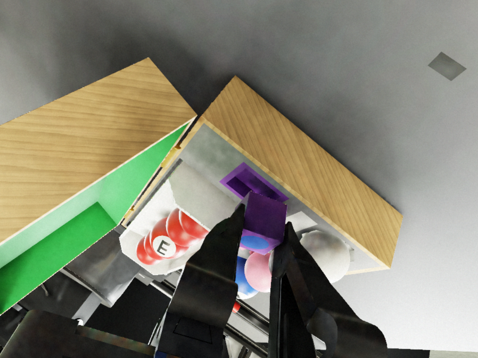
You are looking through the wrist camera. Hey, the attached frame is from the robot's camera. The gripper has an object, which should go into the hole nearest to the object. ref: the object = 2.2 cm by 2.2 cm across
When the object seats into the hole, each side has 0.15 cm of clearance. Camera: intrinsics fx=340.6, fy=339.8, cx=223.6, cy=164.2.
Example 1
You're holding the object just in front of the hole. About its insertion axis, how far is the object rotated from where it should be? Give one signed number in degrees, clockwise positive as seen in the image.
-9°
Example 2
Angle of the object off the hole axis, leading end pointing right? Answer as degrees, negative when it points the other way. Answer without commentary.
-16
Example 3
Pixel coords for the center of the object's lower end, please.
(260, 205)
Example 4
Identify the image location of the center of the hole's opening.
(252, 189)
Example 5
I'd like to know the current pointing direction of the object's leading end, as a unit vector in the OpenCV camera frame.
[0.21, -0.78, 0.59]
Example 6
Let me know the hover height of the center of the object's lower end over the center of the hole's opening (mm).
7.8
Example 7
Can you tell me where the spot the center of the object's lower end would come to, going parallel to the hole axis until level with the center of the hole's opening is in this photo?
(266, 195)
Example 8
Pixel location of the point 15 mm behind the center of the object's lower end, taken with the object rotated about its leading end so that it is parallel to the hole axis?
(248, 227)
